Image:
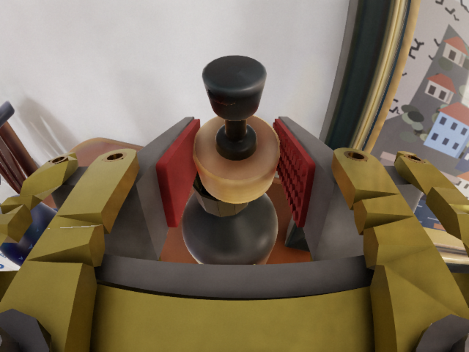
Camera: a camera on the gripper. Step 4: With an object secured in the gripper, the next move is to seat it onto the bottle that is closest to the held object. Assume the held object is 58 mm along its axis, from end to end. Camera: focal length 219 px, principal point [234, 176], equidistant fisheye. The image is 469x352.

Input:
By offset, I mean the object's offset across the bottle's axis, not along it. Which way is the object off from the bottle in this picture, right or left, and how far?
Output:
Right, 8 mm

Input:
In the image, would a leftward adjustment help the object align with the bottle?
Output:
Yes

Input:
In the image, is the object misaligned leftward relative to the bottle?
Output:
No

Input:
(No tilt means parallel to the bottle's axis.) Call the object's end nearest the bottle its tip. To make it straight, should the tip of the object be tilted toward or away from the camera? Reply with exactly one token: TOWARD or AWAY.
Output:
TOWARD
